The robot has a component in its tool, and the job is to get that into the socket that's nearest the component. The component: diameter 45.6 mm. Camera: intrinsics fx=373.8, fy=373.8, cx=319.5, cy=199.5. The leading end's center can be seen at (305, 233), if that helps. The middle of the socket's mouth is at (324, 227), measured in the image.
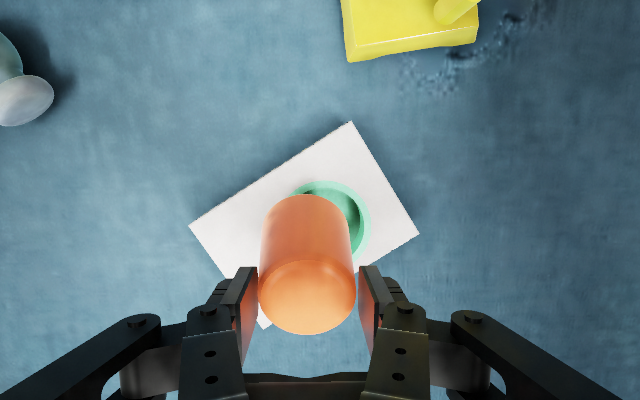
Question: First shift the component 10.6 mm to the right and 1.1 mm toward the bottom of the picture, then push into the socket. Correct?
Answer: No. Swing the component's back end 15° toward the top of the picture, pivoting on its leading end. Then make that move, and guide it straight in.
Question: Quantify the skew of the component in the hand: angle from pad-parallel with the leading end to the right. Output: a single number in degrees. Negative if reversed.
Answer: 0
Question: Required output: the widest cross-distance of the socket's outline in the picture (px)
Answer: 81 px
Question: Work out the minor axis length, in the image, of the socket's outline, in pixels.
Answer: 78 px
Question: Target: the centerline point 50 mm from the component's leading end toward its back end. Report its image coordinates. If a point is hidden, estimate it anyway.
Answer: (304, 294)
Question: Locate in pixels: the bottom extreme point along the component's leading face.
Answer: (305, 269)
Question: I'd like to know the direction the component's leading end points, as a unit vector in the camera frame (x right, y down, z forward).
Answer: [-0.03, -0.41, 0.91]
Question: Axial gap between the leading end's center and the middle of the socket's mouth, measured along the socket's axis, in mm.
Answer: Unclear from nearly end-on: probably 14 to 36 mm. A side view would help.
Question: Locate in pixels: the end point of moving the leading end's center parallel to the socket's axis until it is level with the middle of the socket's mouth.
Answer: (305, 226)
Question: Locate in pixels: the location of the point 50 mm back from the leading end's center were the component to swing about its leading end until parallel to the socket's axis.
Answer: (304, 265)
